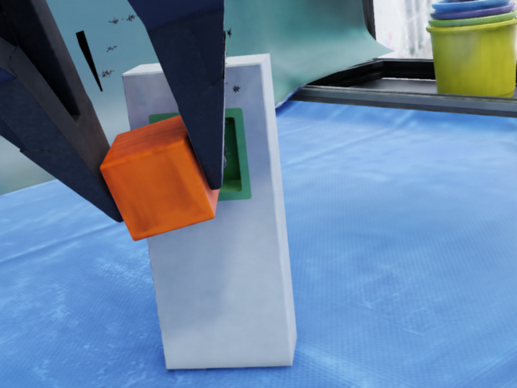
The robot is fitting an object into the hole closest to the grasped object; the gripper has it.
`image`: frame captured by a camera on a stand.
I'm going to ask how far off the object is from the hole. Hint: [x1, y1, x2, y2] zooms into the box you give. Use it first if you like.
[50, 30, 240, 220]
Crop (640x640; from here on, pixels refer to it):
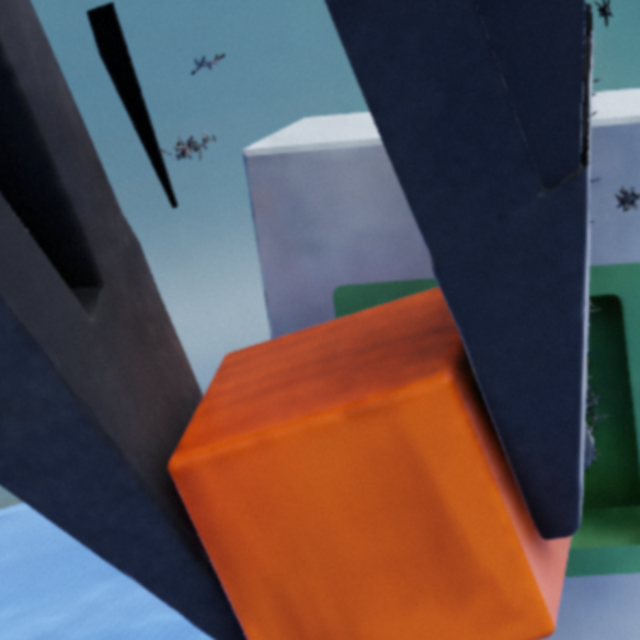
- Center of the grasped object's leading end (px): (402, 433)
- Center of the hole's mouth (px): (507, 429)
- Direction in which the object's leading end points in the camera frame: [0.03, -0.44, 0.90]
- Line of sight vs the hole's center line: 19 degrees
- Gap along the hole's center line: 27 mm
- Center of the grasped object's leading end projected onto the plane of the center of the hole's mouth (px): (465, 366)
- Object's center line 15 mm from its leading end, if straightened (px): (361, 477)

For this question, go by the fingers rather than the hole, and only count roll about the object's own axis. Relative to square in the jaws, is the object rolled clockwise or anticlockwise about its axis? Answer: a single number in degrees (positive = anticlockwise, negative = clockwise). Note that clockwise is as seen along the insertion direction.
+1

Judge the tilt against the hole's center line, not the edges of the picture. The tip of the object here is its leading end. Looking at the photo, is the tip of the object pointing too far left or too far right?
It's pointing too far left.

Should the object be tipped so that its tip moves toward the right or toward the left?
Its tip should move toward the right.

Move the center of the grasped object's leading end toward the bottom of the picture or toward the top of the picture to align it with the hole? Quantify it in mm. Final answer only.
6 mm down

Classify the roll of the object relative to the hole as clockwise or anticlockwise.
Anticlockwise

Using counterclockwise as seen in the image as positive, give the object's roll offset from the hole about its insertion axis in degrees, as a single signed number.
12

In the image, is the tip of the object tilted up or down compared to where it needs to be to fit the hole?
up

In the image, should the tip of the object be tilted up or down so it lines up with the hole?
down
